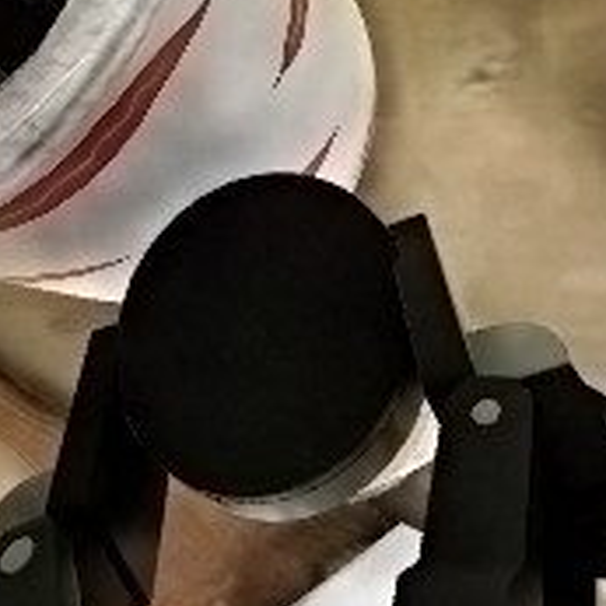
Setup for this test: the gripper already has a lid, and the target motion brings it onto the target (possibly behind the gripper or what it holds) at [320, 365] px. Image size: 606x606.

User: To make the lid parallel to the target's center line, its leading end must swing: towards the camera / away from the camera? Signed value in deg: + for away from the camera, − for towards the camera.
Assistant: 4
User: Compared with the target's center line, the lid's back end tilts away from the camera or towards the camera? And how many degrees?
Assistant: Away, 4°
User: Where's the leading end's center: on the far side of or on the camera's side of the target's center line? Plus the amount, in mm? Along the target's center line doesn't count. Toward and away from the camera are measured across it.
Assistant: Camera's side, 3 mm
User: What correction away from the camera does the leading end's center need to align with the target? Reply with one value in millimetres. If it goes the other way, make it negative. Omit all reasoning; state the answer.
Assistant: 3
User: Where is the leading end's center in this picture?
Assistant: (282, 344)
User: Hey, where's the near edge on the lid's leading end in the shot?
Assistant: (433, 350)
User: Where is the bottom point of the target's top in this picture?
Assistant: (317, 499)
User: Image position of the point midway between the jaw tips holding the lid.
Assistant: (279, 306)
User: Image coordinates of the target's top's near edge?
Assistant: (436, 373)
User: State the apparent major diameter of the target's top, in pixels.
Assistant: 255 px
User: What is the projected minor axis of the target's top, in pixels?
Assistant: 221 px
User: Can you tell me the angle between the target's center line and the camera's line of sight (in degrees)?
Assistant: 16°
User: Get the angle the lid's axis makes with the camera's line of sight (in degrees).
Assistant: 28°
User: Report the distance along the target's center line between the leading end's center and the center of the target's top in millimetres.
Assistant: Hard to tell at this size: about 22 to 43 mm. A closer look would settle it.
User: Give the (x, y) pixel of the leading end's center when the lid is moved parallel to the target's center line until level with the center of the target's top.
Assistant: (335, 349)
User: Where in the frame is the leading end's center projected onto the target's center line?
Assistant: (264, 362)
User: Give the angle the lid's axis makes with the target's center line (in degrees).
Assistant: 18°
